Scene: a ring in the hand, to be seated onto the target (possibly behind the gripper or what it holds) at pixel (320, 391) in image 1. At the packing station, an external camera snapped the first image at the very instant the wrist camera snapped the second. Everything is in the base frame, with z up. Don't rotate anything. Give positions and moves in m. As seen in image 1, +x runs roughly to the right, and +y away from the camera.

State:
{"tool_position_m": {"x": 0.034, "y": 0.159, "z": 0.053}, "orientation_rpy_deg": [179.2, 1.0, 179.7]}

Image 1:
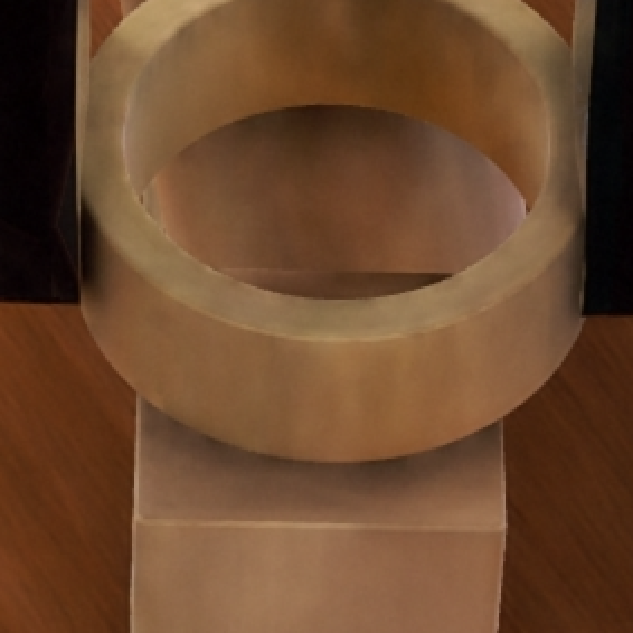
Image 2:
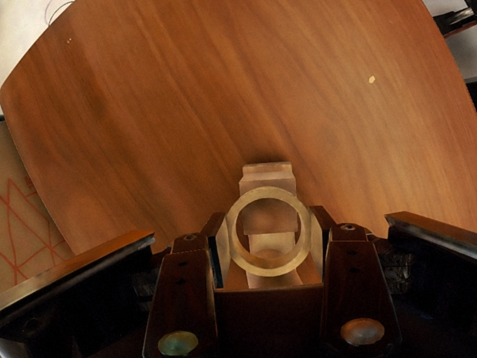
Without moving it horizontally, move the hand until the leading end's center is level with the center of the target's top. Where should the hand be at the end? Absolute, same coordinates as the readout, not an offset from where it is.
{"x": 0.034, "y": 0.159, "z": 0.048}
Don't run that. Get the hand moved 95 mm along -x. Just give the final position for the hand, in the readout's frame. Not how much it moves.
{"x": -0.061, "y": 0.159, "z": 0.053}
